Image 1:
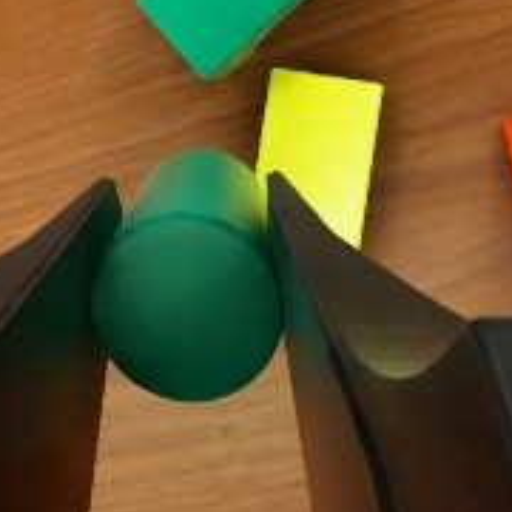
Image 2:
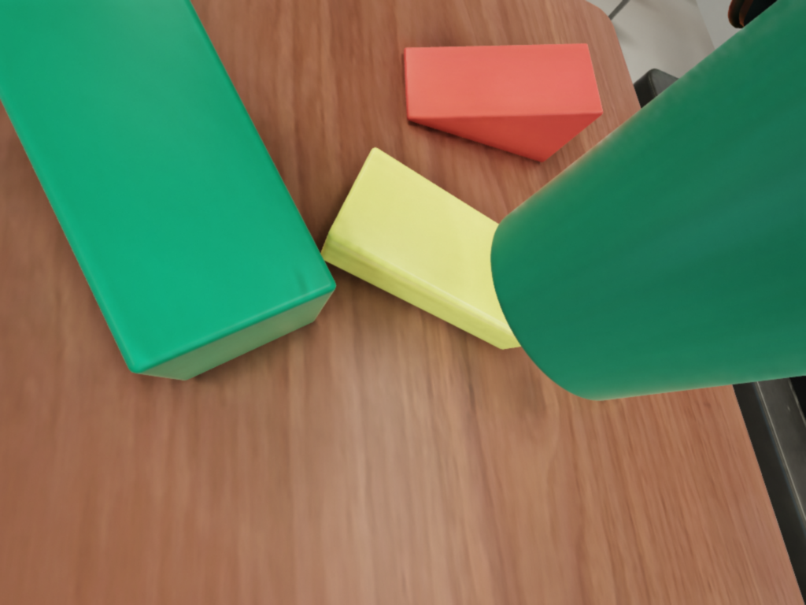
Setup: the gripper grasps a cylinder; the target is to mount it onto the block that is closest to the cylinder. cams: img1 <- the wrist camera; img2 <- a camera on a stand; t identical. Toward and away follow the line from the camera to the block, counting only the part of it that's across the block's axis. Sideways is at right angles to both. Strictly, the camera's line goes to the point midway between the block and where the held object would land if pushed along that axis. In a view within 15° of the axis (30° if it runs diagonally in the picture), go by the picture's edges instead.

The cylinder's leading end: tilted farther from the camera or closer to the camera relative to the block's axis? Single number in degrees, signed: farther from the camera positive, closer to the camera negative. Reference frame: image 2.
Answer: -10.5
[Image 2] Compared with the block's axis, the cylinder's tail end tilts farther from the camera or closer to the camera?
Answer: farther
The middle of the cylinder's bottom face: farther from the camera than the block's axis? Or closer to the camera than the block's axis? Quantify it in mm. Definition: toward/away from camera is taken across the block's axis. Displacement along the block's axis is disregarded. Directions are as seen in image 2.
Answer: 13.3 mm closer
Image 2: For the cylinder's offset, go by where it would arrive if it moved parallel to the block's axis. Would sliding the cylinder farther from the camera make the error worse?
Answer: No
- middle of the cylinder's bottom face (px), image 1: (202, 211)
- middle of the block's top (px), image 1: (309, 189)
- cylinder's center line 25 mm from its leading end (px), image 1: (197, 244)
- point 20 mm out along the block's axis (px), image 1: (303, 201)
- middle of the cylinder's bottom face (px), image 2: (562, 298)
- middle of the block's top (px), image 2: (459, 247)
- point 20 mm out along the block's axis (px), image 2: (513, 207)
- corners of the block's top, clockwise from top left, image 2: (374, 142), (554, 256), (539, 346), (326, 234)
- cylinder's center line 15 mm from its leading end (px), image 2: (680, 247)
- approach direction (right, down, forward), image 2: [-0.39, 0.24, 0.89]
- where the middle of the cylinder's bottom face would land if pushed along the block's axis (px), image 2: (454, 331)
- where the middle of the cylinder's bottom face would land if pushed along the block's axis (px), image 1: (225, 192)
